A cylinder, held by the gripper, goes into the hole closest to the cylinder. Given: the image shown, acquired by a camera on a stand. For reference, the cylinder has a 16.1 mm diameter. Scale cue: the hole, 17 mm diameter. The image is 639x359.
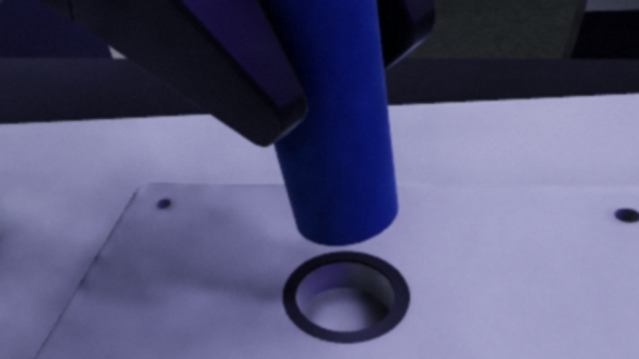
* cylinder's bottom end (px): (345, 215)
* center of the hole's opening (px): (343, 293)
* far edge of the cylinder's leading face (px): (345, 186)
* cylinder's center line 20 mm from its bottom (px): (323, 102)
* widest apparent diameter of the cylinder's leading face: 103 px
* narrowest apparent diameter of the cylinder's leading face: 60 px
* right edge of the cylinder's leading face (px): (398, 207)
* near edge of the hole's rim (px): (344, 331)
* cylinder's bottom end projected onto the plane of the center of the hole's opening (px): (346, 278)
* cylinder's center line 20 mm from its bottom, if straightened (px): (344, 102)
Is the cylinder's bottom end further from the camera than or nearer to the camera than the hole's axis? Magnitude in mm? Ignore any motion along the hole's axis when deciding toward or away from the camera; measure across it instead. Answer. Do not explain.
further, 4 mm
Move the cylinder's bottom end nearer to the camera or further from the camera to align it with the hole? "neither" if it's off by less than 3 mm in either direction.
nearer
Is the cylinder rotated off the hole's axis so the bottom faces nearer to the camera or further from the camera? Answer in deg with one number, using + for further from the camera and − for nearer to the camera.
-3
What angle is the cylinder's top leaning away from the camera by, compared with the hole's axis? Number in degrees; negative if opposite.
3
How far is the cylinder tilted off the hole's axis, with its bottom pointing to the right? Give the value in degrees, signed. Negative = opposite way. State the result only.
8
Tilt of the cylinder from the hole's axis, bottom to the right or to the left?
right
